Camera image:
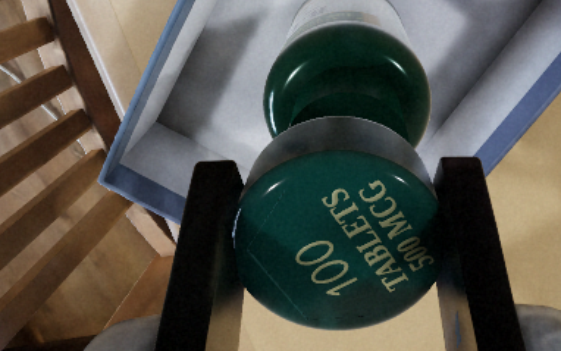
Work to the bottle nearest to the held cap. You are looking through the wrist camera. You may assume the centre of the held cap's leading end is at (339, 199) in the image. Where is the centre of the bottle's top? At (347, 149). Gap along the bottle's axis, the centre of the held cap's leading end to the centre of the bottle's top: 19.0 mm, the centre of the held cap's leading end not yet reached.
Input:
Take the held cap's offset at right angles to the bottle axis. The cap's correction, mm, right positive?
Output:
2 mm

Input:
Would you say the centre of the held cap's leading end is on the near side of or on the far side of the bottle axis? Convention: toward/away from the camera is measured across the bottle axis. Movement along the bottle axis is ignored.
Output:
Far side

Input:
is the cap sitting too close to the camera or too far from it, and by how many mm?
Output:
too far from the camera, 2 mm

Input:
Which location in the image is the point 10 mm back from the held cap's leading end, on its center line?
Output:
(338, 228)

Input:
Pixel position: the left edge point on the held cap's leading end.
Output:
(246, 199)

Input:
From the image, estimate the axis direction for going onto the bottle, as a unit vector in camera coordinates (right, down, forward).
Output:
[-0.01, -0.42, 0.91]

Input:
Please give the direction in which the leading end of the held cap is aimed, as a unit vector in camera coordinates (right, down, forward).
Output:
[-0.02, -0.39, 0.92]

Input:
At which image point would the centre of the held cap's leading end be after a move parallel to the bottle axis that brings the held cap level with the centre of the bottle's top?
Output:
(340, 156)

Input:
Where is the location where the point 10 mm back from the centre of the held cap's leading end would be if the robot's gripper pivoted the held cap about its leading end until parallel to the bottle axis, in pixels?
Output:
(338, 229)
